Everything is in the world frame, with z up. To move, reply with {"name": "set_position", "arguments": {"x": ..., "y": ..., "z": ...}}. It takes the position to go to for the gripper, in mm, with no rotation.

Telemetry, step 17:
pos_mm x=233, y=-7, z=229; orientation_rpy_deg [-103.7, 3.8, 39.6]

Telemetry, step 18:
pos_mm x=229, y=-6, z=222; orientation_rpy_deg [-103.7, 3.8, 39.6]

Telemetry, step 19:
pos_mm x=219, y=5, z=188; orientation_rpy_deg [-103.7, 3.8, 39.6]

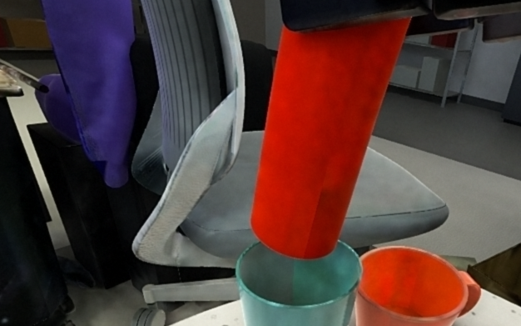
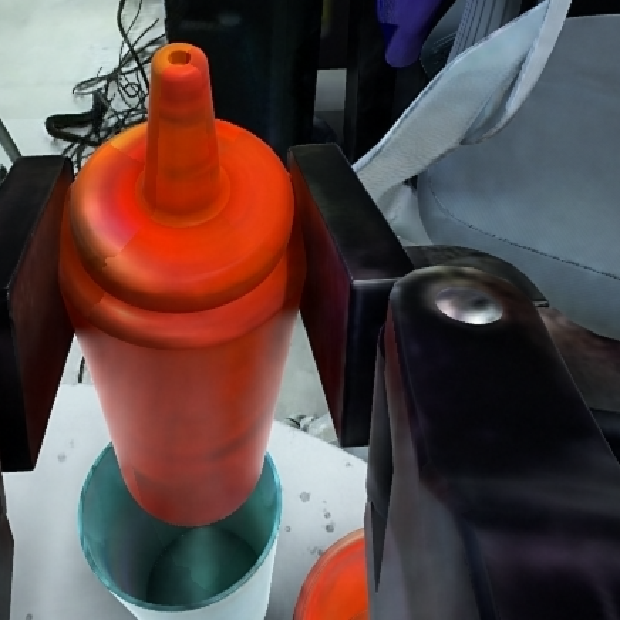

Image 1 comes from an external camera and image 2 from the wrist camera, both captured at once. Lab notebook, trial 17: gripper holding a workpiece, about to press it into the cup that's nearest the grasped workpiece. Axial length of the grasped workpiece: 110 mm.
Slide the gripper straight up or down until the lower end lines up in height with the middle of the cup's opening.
{"name": "set_position", "arguments": {"x": 219, "y": 5, "z": 178}}
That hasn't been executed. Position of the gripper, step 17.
x=233, y=-7, z=229
